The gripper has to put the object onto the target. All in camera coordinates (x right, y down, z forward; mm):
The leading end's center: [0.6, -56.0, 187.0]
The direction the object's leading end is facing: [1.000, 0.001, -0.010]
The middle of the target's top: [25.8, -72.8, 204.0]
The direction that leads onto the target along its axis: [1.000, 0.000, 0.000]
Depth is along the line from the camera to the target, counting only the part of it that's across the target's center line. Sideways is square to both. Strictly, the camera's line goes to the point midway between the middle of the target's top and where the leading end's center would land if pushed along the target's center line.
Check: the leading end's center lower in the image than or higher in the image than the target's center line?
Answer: lower
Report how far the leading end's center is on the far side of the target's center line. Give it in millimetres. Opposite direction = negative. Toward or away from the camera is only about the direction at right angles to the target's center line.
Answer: -21
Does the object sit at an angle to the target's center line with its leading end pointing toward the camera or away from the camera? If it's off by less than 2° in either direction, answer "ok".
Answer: ok
